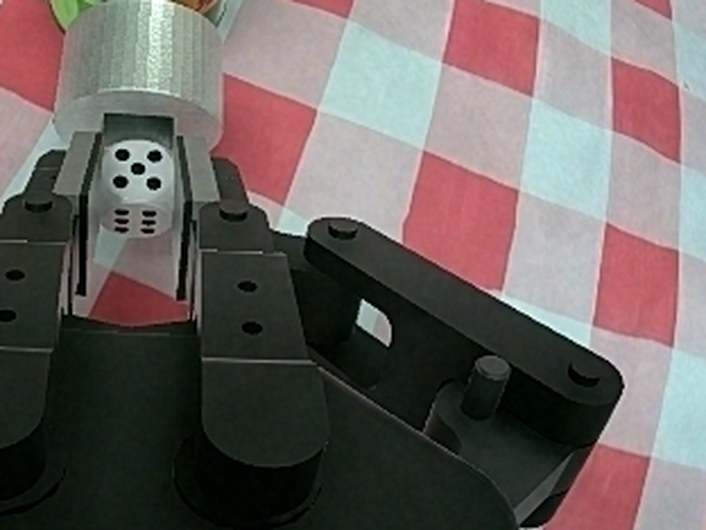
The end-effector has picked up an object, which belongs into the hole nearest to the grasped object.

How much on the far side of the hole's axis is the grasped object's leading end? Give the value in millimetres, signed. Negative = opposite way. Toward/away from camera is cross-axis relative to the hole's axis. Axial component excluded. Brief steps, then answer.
Leading end at (138, 158), hole at (137, 132)
Gap along the axis ≈ 8.0 mm
Pushed straight in, it lands at (140, 129)
Its miss has a component of 3.1 px nearer to the camera
Scale that way ≈ 1.79 px/mm
Offset = 3.1 / 1.79 = 1.7 mm
Final answer: -1.7
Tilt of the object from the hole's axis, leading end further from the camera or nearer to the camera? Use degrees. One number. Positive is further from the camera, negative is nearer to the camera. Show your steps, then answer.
If it were straight, the object would be seen about 66° from end-on
It's seen about 56° from end-on
Its rear end leans 66 - 56 = 10° nearer to the camera, so its leading end points further from the camera
Final answer: 10
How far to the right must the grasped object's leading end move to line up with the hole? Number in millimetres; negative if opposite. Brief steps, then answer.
Leading end at (138, 158), hole at (137, 132)
Gap along the axis ≈ 8.0 mm
Pushed straight in, it lands at (140, 129)
Its miss has a component of 2.9 px to the right
Scale that way ≈ 3.98 px/mm
Offset = 2.9 / 3.98 = 0.7 mm
Final answer: -0.7
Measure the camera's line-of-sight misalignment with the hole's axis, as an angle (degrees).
63 degrees
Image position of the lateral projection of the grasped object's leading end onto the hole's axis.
(135, 161)
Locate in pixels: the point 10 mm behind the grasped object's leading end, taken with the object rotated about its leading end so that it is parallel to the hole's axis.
(136, 196)
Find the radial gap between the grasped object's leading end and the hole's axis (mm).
1.9 mm
